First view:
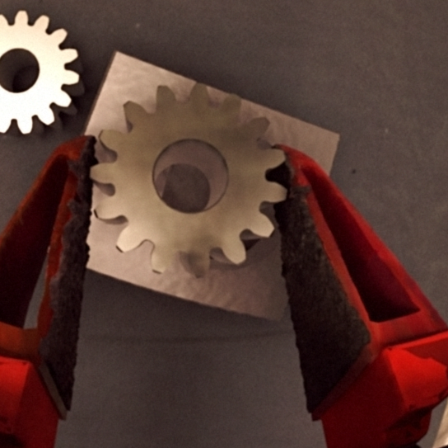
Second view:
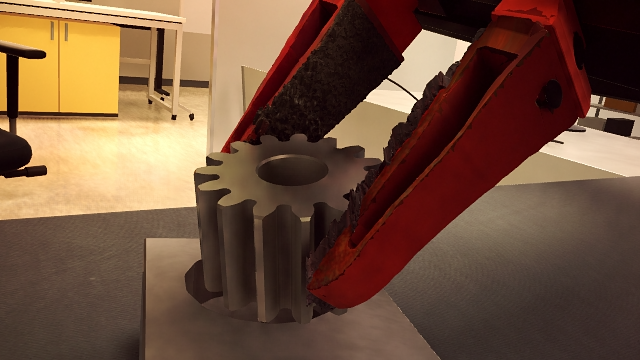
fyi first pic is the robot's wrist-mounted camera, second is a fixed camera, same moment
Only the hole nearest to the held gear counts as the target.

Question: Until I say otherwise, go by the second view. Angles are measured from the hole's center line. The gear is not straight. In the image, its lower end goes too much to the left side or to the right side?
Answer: right

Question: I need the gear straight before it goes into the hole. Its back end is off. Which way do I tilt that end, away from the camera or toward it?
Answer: Away from the camera.

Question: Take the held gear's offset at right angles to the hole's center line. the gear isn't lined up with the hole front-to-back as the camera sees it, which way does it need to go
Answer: back, away from the camera

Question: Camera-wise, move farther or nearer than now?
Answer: Farther

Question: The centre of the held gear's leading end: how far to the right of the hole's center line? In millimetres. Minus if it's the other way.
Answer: +6.5

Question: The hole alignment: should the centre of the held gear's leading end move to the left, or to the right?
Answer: Left
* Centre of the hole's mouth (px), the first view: [232, 201]
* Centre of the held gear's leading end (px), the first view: [181, 191]
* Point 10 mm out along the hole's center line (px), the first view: [242, 204]
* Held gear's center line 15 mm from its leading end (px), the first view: [186, 183]
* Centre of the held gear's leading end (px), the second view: [292, 265]
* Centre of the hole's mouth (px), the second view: [265, 281]
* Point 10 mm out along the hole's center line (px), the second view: [268, 248]
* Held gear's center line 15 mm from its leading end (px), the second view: [292, 210]
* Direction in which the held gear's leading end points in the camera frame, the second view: [-0.02, 0.89, 0.45]
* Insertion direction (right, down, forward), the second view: [-0.13, 0.95, 0.27]
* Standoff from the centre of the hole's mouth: 13.8 mm
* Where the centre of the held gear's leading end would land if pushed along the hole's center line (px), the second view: [286, 316]
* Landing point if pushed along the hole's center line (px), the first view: [173, 188]

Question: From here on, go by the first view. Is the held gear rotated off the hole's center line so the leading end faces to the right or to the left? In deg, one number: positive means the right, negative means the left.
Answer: +5.0

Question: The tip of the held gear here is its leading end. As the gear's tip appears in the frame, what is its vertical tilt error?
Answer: Tip tilted down

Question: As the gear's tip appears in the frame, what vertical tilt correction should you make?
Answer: Tip tilted up
